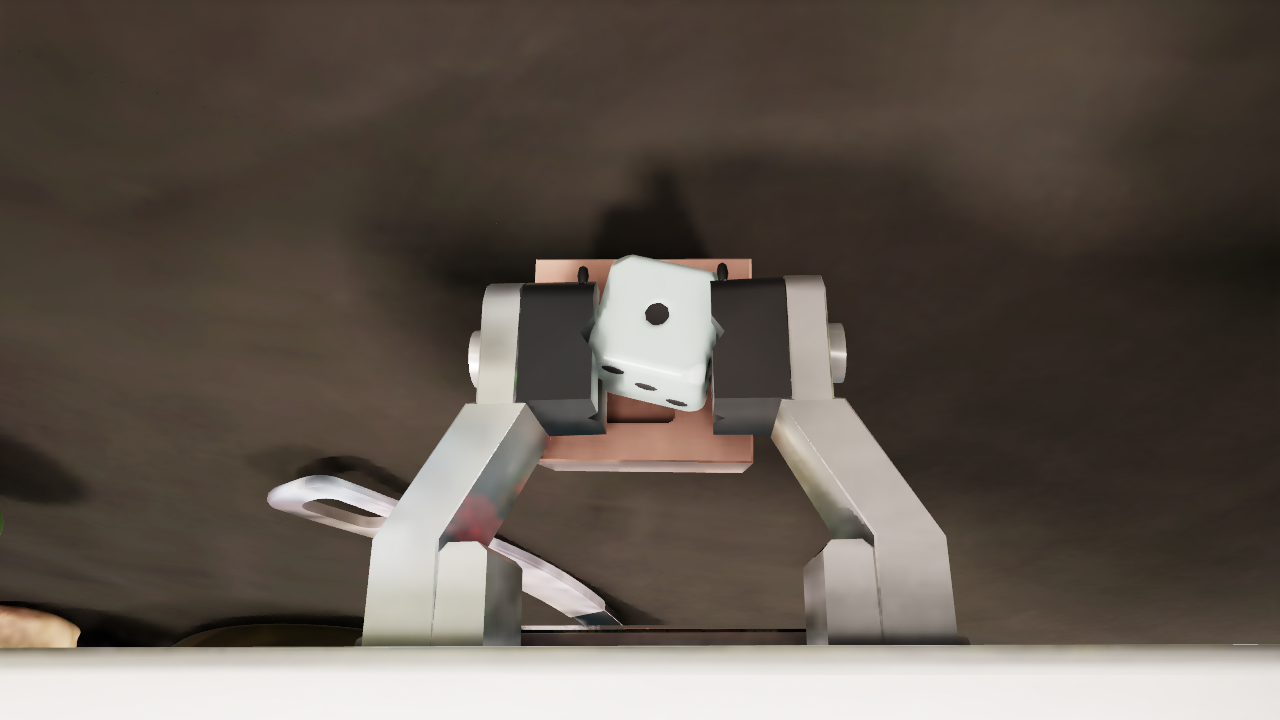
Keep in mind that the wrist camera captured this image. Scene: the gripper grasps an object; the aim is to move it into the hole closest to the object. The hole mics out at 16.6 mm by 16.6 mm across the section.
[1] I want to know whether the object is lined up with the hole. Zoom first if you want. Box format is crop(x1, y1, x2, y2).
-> crop(480, 230, 810, 560)
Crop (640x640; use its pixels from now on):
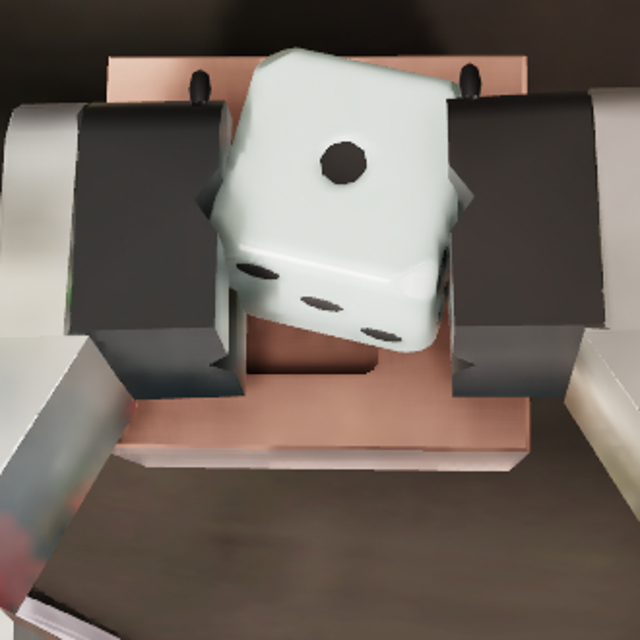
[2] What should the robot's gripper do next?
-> Swing the object's tail end 9 degrees toward the bottom of the picture, pivoting on its leading end. Turn it 14 degrees counterclockwise, as seen from its tail end. Shift the object 0.0065 m left and 0.0009 m toward the bottom of the picture. Then guide it straight in.
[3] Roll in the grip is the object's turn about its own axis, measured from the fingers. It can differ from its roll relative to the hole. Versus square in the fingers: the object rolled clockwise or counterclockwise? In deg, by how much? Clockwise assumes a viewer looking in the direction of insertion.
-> 15 degrees clockwise
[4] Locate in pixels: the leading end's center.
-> (354, 241)
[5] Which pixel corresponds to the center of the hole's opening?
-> (275, 270)
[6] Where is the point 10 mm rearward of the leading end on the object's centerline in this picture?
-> (347, 193)
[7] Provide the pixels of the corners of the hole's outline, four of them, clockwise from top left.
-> (175, 169), (380, 169), (378, 374), (169, 373)
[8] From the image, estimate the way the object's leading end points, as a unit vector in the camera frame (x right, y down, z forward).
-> [0.07, 0.33, 0.94]
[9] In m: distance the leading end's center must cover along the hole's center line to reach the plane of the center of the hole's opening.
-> Can't tell exactly from nearly end-on: probably 0.0000 to 0.0140 m. A side view would settle it.
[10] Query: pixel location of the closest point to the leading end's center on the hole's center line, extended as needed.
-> (268, 253)
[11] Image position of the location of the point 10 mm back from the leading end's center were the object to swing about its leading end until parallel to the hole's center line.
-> (350, 214)
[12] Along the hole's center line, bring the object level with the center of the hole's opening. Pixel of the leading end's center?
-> (357, 259)
